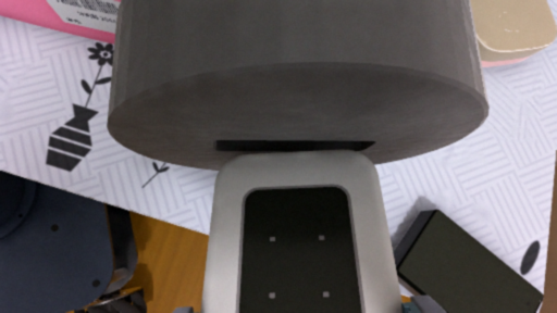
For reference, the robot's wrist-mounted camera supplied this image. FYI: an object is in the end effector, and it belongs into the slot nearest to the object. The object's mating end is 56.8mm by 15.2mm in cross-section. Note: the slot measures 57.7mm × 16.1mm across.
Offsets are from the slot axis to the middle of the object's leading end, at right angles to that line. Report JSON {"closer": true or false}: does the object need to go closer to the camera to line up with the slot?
{"closer": true}
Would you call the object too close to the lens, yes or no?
No
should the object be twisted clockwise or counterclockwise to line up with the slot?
clockwise
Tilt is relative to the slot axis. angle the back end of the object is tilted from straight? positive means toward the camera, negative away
+19°
